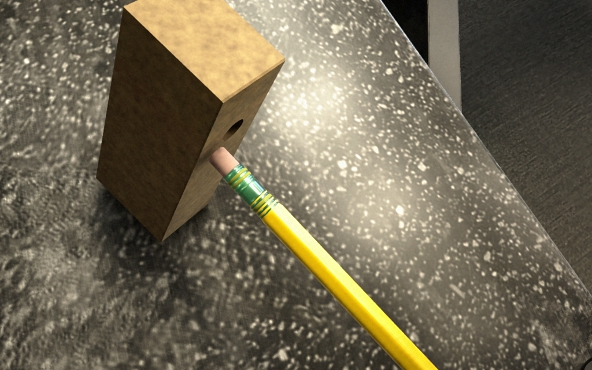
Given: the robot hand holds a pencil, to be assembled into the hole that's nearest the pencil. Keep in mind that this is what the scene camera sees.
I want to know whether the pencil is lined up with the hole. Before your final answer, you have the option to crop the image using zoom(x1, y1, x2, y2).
zoom(130, 80, 290, 240)
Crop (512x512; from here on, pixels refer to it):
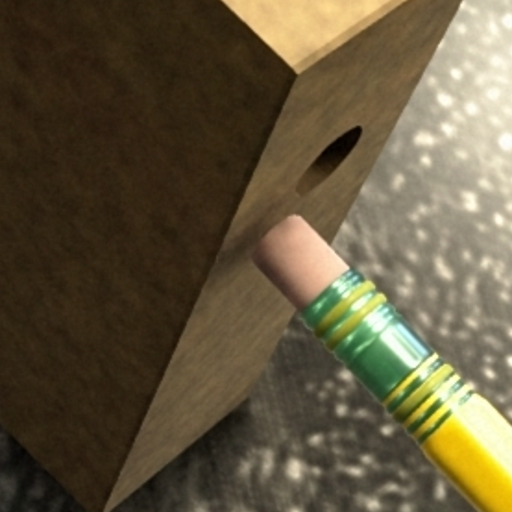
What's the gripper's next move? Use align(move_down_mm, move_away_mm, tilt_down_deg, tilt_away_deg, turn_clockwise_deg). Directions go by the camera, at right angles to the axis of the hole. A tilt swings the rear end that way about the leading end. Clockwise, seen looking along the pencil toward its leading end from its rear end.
align(-8.6, 2.3, -2, -4, 0)
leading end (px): [271, 234]
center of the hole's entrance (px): [328, 161]
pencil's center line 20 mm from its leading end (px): [419, 390]
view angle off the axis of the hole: 77°
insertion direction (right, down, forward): [-0.72, -0.69, 0.08]
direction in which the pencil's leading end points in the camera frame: [-0.69, -0.73, 0.01]
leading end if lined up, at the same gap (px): [339, 172]
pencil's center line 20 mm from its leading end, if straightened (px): [424, 383]
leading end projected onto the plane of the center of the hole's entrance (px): [260, 223]
